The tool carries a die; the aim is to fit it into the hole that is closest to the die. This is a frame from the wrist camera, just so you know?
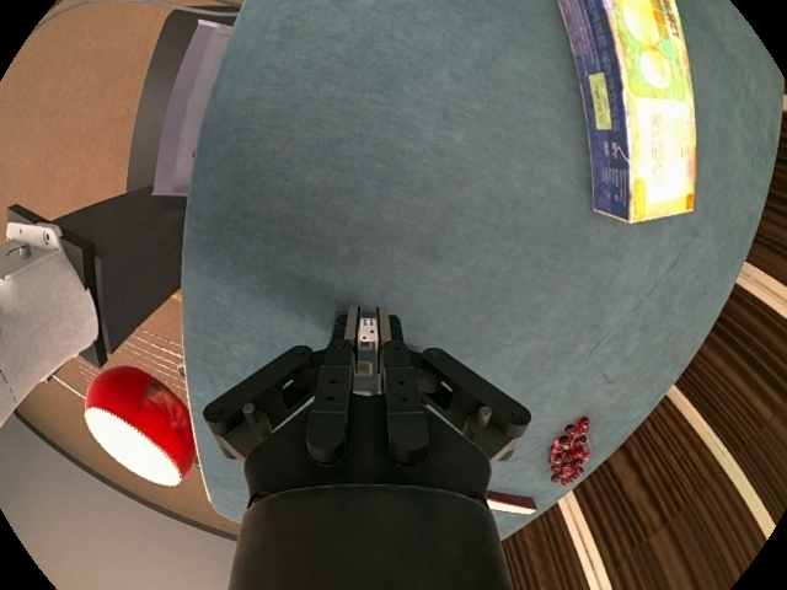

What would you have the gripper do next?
Shift the die 0.004 m left and 0.006 m toward the camera. Then slide it straight in.
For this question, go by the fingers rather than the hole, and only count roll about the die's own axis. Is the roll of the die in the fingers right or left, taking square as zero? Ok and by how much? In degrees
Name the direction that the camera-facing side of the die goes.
Right, 1 degree
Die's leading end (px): (367, 337)
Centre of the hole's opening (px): (361, 368)
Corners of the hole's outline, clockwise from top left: (351, 362), (370, 363), (370, 375), (350, 374)
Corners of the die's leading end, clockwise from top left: (359, 332), (376, 332), (376, 342), (359, 342)
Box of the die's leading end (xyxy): [359, 332, 376, 342]
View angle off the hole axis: 49 degrees
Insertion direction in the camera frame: [-0.07, 0.89, 0.45]
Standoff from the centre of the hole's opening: 0.021 m
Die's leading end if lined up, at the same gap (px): (361, 343)
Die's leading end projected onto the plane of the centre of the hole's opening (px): (367, 362)
